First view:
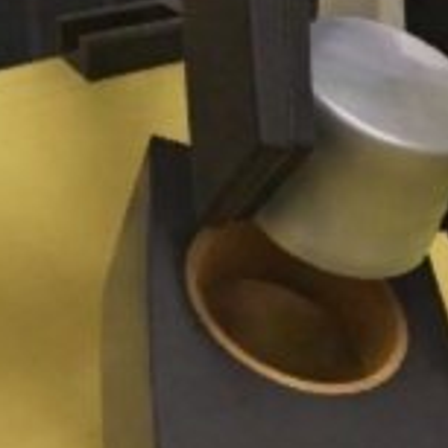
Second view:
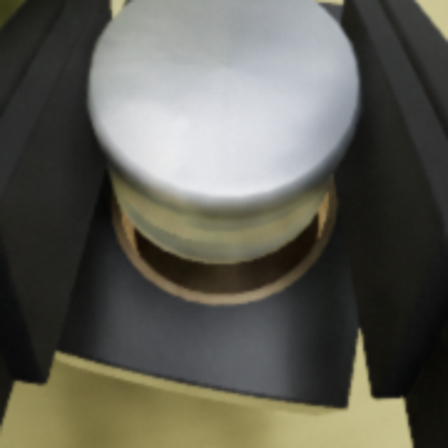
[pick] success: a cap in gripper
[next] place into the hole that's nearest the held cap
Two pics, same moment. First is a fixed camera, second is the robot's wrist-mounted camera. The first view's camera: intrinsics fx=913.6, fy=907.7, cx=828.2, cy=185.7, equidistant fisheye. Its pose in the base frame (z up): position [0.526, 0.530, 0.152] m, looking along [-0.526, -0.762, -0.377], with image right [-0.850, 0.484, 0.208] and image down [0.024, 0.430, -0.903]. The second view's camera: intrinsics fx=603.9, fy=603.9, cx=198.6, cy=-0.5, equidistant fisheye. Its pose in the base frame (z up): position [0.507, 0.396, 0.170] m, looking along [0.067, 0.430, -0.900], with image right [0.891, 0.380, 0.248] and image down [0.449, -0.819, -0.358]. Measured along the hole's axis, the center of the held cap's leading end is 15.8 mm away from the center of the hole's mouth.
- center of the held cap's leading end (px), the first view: (334, 208)
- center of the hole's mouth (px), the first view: (299, 296)
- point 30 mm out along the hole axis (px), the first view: (381, 136)
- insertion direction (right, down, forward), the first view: [-0.62, 0.74, 0.26]
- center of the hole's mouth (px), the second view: (223, 194)
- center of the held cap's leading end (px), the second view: (220, 161)
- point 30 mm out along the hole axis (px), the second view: (215, 94)
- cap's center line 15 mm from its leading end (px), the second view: (223, 104)
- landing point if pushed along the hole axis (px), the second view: (224, 203)
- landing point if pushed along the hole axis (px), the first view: (295, 288)

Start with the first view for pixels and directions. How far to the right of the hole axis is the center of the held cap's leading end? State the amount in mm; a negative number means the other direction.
-1.0

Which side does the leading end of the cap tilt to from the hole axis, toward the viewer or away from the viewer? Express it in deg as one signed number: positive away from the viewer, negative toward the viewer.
2

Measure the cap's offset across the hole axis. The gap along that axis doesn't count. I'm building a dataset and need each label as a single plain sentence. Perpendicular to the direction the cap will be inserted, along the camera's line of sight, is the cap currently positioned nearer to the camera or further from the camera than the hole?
It is positioned further from the camera.

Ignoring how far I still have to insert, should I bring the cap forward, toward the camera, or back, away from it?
I should bring it forward.

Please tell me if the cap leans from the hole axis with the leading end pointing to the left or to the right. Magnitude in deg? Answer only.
3° right
